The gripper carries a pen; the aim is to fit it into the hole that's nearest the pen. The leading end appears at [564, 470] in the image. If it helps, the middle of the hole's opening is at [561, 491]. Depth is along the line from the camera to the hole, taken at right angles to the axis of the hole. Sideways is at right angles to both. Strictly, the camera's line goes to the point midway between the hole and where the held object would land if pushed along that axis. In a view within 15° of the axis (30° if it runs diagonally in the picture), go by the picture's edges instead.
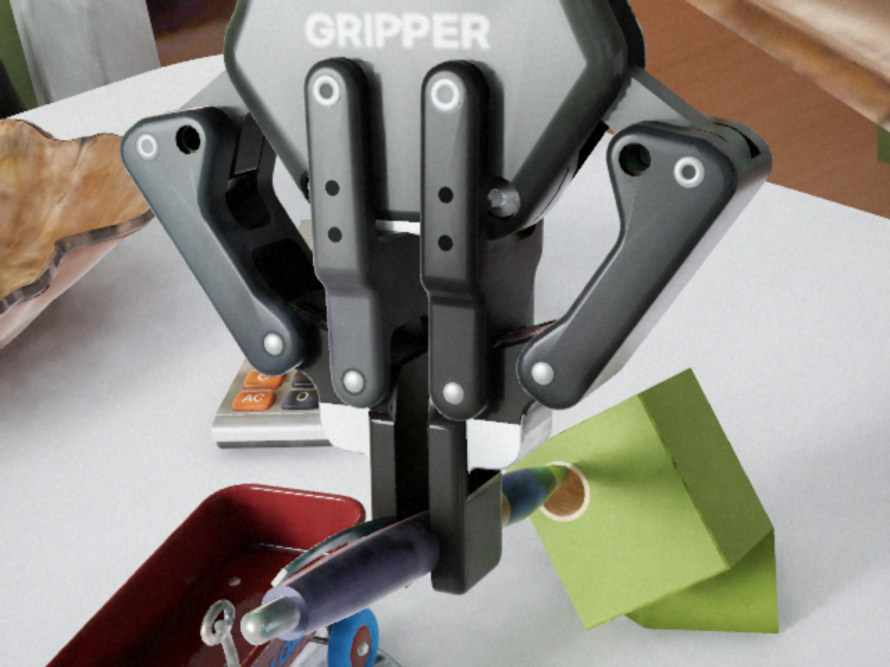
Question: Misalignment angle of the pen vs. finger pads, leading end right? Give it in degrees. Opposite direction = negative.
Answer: 0
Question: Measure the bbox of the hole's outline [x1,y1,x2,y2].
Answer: [537, 466, 584, 516]
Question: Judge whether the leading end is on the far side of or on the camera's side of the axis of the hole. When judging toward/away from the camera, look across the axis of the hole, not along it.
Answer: camera's side
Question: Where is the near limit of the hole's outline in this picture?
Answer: [581, 479]
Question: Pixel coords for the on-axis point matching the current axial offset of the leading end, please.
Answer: [557, 493]
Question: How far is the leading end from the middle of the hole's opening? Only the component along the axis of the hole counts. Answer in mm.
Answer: 2.1 mm
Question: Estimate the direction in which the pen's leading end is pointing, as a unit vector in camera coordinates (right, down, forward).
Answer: [0.44, -0.12, 0.89]
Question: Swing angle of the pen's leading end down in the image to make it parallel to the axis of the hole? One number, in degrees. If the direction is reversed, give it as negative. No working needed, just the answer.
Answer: -1
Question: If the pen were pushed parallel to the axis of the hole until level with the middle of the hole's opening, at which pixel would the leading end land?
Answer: [568, 468]
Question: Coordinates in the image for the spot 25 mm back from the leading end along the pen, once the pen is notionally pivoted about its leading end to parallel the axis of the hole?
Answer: [524, 492]
